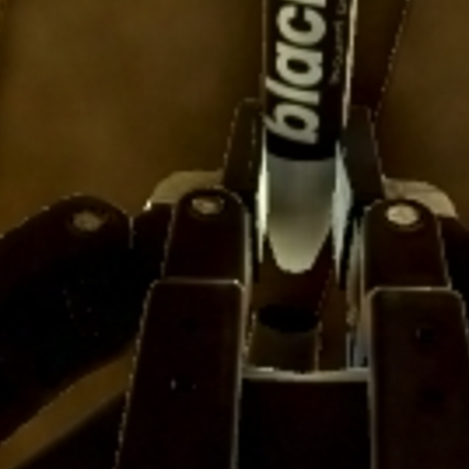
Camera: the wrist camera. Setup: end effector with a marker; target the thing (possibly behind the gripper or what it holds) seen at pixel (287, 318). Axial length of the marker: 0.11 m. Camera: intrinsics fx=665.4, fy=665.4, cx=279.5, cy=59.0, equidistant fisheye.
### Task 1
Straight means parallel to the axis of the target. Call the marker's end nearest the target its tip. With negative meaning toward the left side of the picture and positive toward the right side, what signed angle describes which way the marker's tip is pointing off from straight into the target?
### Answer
+4°
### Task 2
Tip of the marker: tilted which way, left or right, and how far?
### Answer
4° to the right
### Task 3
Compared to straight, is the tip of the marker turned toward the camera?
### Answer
No
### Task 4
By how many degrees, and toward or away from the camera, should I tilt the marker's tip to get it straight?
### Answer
12 degrees, toward the camera.
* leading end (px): (294, 261)
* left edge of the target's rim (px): (255, 314)
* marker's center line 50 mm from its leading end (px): (307, 42)
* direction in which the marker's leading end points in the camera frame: [-0.04, 0.96, 0.26]
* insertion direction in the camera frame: [-0.12, 0.99, 0.06]
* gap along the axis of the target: 14 mm
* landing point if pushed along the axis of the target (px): (286, 319)
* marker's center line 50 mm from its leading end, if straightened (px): (324, 37)
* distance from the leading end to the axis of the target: 0 mm
